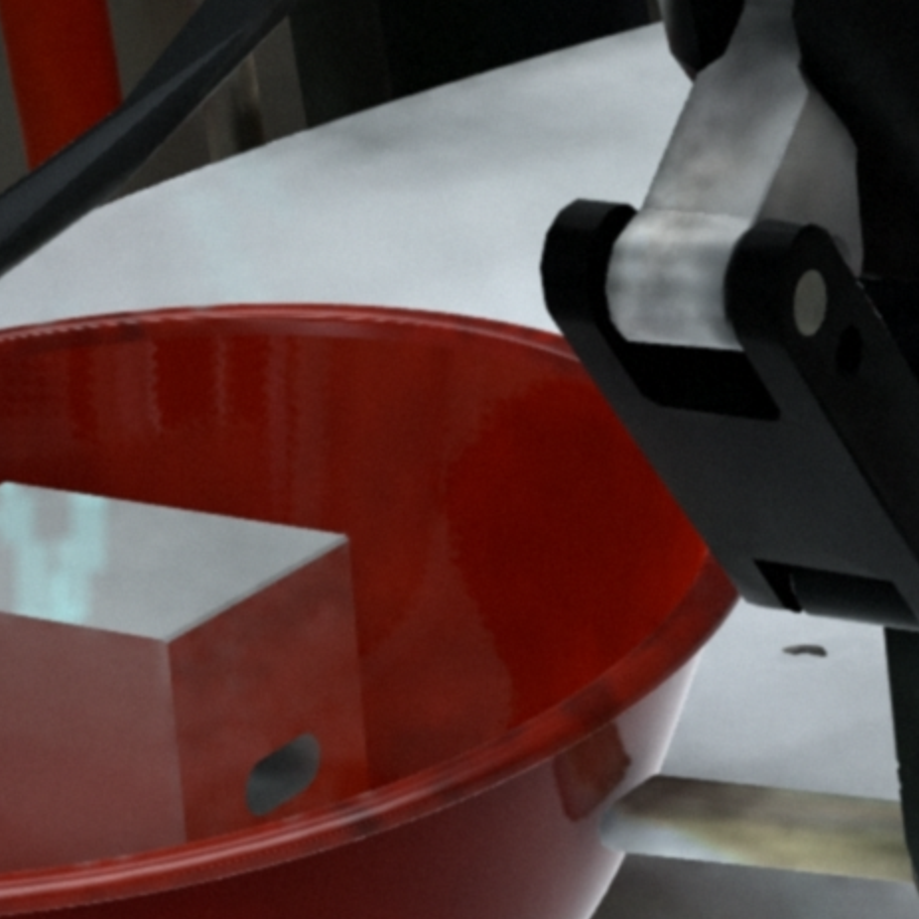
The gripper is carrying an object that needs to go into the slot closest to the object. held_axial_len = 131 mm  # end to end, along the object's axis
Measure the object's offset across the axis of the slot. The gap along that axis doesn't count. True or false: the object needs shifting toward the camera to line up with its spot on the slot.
True
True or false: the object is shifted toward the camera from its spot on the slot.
False
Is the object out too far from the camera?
Yes
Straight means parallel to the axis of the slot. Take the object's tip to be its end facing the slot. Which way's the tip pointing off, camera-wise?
Away from the camera.
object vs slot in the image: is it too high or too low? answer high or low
high
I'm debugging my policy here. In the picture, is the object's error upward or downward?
Upward
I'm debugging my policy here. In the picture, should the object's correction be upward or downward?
Downward
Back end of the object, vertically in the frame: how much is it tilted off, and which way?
4°, up
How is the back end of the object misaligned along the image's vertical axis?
Tilted up
